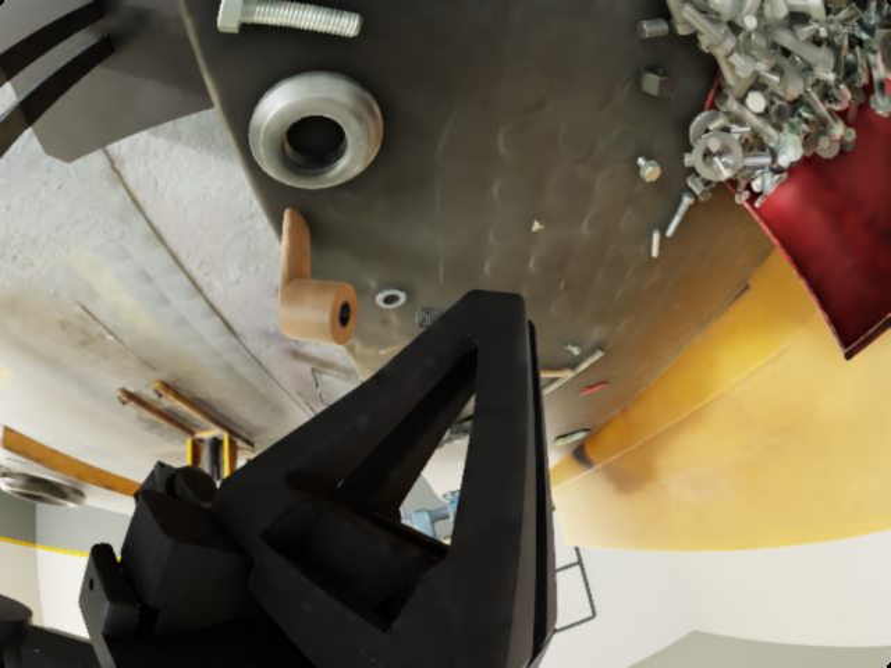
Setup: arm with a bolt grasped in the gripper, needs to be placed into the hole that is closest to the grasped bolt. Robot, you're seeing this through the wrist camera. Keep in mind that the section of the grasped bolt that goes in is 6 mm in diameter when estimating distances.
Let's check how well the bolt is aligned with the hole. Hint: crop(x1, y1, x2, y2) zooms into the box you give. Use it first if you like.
crop(190, 180, 500, 490)
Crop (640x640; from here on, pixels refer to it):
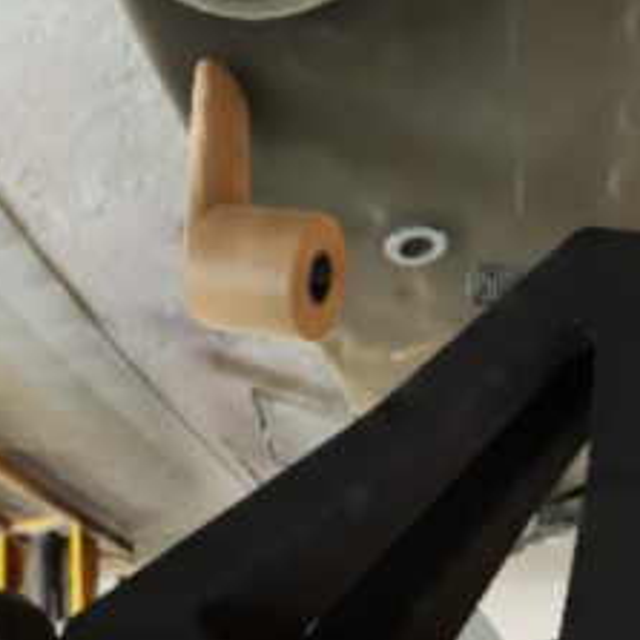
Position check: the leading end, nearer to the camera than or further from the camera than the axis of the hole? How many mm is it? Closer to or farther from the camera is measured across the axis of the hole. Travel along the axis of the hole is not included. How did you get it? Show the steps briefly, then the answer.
Leading end at (476,285), hole at (320,278)
Gap along the axis ≈ 33.6 mm
Pushed straight in, it lands at (257,260)
Its miss has a component of 64.1 px nearer to the camera
Scale that way ≈ 2.78 px/mm
Offset = 64.1 / 2.78 = 23.1 mm
Answer: nearer, 23.1 mm
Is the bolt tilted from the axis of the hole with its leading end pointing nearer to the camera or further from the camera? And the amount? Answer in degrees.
further, 22°
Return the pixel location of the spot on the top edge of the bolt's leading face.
(478,262)
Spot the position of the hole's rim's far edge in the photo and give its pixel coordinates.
(330,279)
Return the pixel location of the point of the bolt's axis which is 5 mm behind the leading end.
(507,288)
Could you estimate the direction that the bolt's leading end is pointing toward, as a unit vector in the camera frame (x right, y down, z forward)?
[-0.85, -0.10, 0.52]
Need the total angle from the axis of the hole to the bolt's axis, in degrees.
22°
